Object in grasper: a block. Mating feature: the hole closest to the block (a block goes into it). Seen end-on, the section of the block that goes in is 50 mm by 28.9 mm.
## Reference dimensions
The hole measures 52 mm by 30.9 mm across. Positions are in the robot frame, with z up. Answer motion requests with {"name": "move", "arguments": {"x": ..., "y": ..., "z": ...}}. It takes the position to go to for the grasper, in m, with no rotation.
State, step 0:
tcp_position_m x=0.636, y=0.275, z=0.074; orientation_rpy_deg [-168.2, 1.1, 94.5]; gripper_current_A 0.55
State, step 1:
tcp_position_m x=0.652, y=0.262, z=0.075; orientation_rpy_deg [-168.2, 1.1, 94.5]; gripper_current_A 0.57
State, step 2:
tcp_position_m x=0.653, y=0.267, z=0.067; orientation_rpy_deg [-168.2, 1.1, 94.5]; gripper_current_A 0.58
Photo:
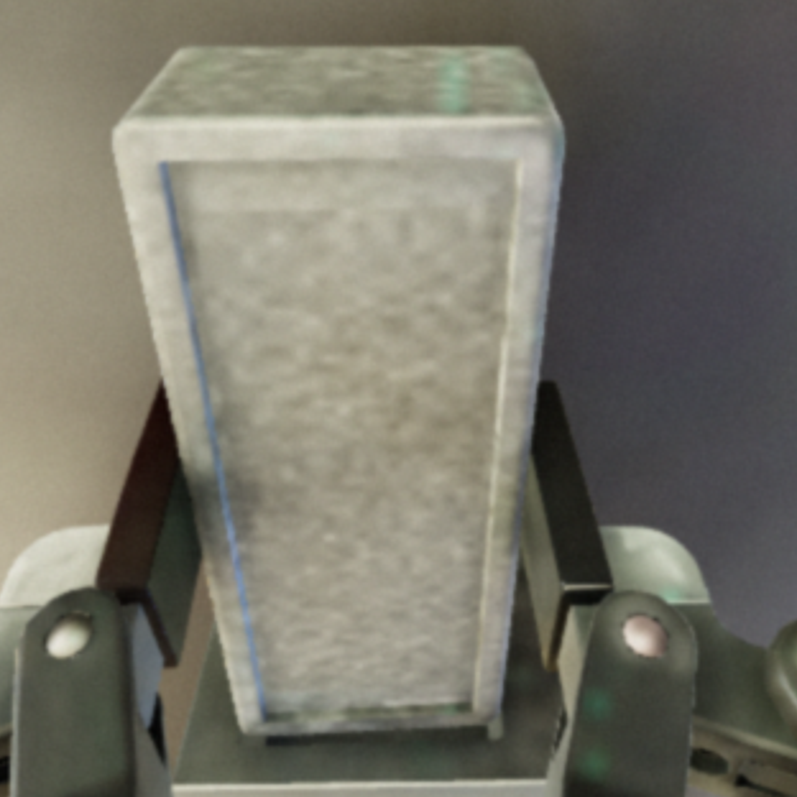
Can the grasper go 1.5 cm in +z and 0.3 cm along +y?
{"name": "move", "arguments": {"x": 0.653, "y": 0.270, "z": 0.082}}

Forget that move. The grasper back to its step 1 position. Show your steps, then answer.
Now at x=0.653, y=0.267, z=0.067
Move by x=-0.001, y=-0.005, z=0.008
x: 0.653 - 0.001 = 0.652
y: 0.267 - 0.005 = 0.262
z: 0.067 + 0.008 = 0.075
Final answer: {"name": "move", "arguments": {"x": 0.652, "y": 0.262, "z": 0.075}}
